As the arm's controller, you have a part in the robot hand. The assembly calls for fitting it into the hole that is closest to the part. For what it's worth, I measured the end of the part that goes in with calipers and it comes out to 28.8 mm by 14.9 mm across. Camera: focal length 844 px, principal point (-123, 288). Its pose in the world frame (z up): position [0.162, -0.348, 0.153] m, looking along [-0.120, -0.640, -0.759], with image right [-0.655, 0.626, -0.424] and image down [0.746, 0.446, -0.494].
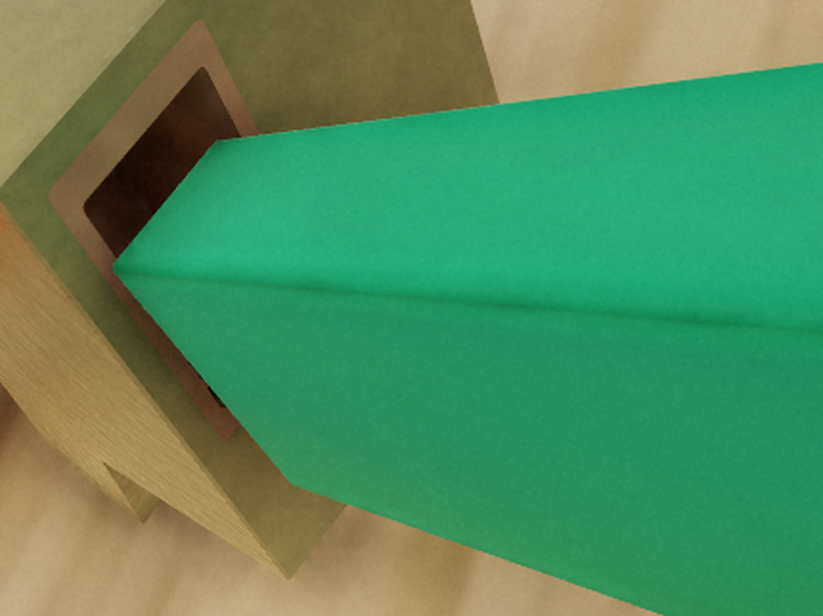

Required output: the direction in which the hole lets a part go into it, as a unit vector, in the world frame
[0.00, -0.95, -0.31]
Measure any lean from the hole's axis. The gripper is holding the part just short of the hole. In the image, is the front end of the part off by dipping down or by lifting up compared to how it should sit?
down
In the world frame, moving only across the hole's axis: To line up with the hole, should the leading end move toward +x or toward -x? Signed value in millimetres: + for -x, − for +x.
2.7
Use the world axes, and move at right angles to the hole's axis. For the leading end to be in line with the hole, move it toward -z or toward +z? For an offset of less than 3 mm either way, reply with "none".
+z
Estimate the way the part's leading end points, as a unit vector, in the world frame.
[0.07, -0.85, -0.52]
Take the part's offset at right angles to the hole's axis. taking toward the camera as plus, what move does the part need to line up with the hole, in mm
+2.7 mm
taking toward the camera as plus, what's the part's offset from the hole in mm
-2.7 mm
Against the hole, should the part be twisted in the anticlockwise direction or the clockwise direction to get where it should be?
anticlockwise
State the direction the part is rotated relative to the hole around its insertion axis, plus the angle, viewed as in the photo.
clockwise, 2°
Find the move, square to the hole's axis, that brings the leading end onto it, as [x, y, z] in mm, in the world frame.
[-2.7, -1.4, 4.2]
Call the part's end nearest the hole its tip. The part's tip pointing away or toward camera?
away
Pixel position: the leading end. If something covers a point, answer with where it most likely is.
(254, 319)
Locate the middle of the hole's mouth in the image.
(213, 252)
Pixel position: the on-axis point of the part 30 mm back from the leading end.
(684, 378)
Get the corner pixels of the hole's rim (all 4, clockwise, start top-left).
(203, 63), (320, 289), (222, 410), (79, 206)
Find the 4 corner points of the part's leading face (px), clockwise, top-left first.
(214, 138), (380, 364), (290, 486), (106, 266)
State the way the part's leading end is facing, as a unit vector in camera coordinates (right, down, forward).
[-0.35, -0.07, 0.93]
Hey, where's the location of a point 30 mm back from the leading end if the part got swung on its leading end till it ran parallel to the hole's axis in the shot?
(697, 478)
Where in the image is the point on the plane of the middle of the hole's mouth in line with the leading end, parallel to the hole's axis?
(214, 305)
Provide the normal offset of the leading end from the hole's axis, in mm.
5.2 mm
